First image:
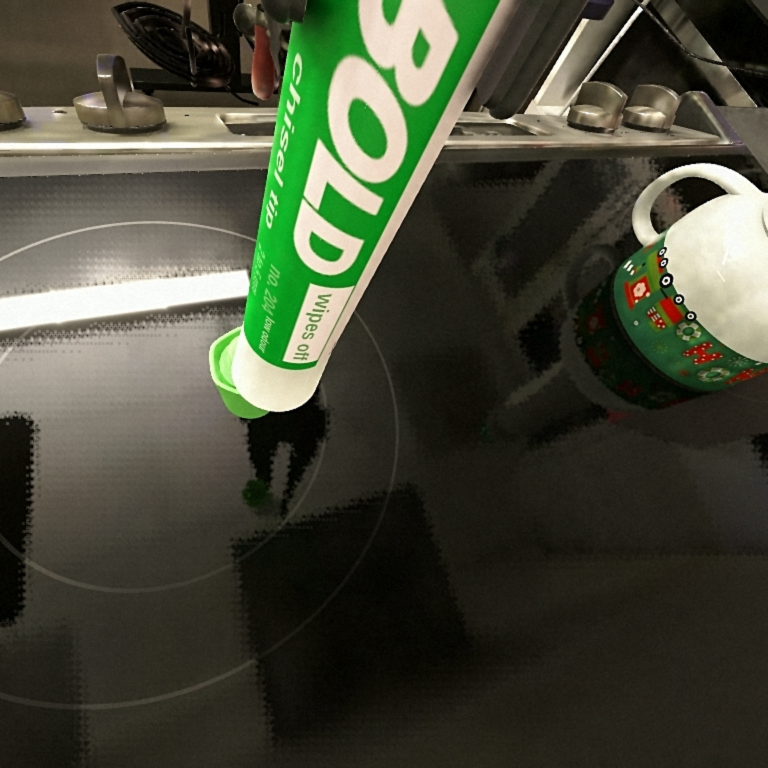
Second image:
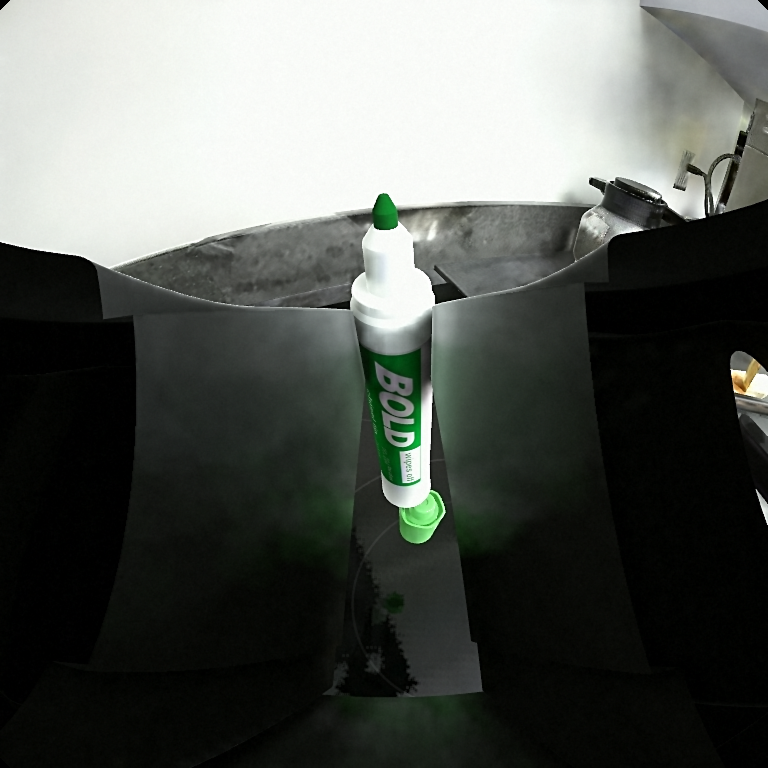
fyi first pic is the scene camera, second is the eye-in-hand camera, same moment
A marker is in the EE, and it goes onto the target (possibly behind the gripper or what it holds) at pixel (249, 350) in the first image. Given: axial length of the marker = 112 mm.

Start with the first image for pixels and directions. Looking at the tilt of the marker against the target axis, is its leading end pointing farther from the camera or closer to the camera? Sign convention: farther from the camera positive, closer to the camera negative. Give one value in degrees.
-3.2

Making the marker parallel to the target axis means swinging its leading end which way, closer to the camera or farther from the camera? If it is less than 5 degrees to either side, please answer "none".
none

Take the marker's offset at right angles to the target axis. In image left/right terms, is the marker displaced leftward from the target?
No

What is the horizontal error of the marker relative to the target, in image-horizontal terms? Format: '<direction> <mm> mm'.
right 6 mm

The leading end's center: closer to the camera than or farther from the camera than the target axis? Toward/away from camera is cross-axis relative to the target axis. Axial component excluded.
closer

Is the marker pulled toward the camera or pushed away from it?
pulled

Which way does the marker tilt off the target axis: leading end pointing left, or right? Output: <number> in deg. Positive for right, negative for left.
-6.5

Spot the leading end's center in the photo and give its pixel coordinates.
[276, 372]

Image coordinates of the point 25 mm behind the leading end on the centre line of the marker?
[297, 310]

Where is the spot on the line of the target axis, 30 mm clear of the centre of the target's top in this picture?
[245, 273]

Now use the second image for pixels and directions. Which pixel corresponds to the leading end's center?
[406, 485]

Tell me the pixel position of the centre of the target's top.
[423, 501]

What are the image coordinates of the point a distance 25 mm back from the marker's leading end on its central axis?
[404, 455]

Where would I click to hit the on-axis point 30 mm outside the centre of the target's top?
[433, 462]

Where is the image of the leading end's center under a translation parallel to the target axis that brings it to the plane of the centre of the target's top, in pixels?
[405, 489]

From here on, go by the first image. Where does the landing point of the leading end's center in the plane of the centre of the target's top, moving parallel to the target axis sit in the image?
[275, 377]
